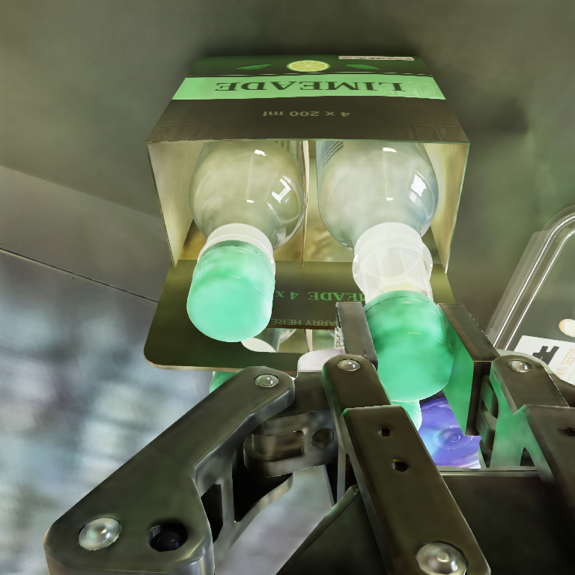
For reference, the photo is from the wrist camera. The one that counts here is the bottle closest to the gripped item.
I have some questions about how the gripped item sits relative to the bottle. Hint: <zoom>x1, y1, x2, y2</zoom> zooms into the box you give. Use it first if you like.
<zoom>310, 270, 470, 430</zoom>
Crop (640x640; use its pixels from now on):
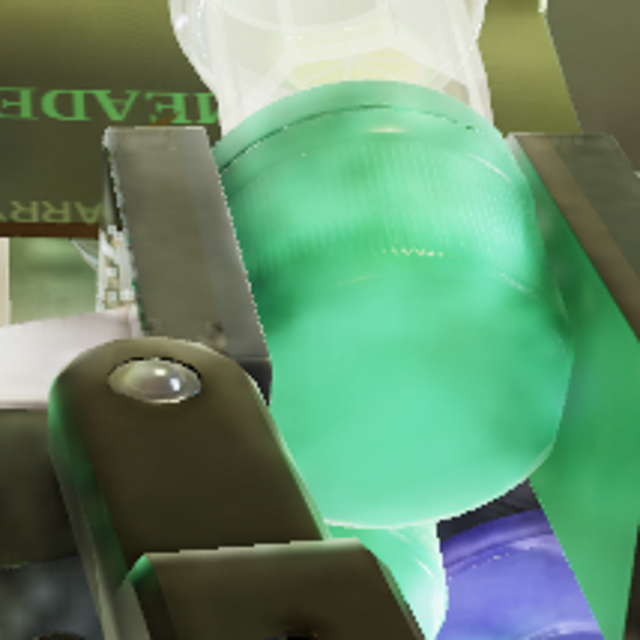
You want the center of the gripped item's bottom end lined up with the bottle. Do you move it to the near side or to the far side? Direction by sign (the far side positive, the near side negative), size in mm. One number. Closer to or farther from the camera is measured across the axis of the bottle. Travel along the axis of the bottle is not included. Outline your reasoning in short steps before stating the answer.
Leading end at (351, 212), bottle at (360, 144)
Gap along the axis ≈ 2.1 mm
Pushed straight on, it lands at (347, 194)
Its miss has a component of 47.0 px to the far side
Scale that way ≈ 10.07 px/mm
Offset = 47.0 / 10.07 = 4.7 mm
=> -4.7
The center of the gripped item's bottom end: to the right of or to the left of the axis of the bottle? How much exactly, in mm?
Left, 1.6 mm
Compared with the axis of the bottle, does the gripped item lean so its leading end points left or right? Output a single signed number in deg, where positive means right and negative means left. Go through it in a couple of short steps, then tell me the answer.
Leading end at (351, 212)
20 mm back along its center line: (394, 401)
If it were straight, that would be at (389, 405)
The difference has a component of 5.4 px right
At about 14.88 px/mm, that's 5.4 / 14.88 = 0.4 mm
Its rear end leans asin(0.4 / 20) = 1° that way, so its leading end points left
=> -1
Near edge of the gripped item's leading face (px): (324, 81)
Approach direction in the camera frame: [0.03, -0.61, 0.79]
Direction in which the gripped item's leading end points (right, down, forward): [0.02, -0.59, 0.81]
